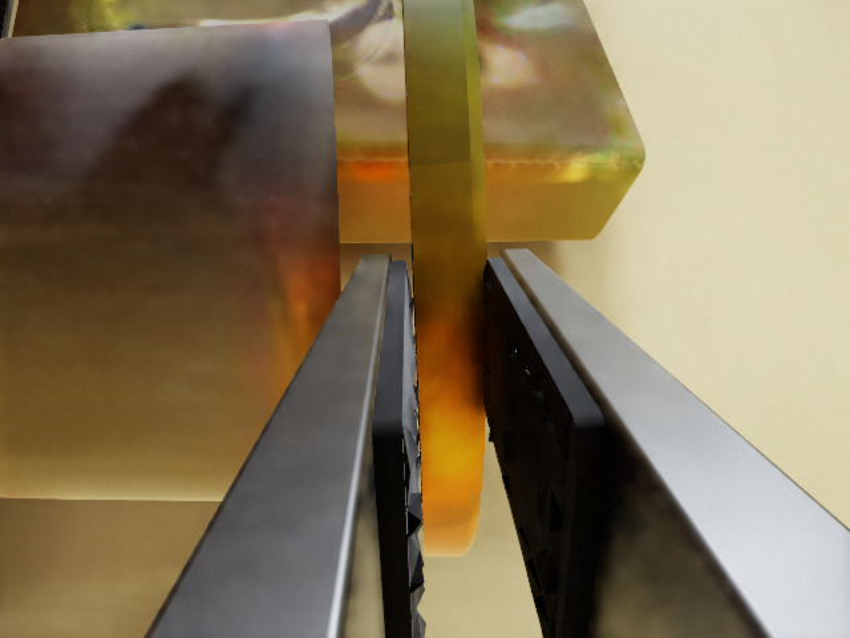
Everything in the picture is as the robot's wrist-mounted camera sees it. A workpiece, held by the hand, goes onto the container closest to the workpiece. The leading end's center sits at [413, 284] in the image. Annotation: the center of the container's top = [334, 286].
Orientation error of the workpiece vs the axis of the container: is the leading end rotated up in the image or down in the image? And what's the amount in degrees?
Down, 1°

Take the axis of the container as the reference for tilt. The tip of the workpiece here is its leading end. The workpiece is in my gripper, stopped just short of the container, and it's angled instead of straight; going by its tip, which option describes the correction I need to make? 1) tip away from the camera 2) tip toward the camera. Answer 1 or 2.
2
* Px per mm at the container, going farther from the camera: 0.1
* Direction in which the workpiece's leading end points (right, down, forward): [-1.00, 0.04, -0.02]
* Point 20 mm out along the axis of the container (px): [404, 284]
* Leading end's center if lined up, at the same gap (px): [399, 284]
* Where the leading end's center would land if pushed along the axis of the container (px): [336, 286]
